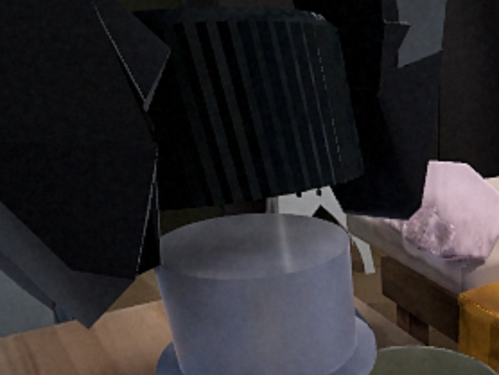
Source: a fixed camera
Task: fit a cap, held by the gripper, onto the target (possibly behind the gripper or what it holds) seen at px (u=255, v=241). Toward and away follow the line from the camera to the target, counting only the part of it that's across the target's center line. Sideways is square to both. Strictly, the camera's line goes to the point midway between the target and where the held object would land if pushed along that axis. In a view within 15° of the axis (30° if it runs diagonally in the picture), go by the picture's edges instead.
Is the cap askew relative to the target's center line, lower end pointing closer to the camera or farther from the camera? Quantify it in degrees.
10 degrees closer
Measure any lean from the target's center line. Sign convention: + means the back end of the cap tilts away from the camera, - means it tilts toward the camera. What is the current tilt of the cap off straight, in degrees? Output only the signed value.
+10
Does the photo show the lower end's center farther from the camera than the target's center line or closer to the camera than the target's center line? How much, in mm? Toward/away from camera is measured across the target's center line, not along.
0.2 mm closer
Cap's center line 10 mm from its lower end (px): (227, 108)
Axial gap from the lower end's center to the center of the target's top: 8.0 mm
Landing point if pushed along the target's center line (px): (257, 241)
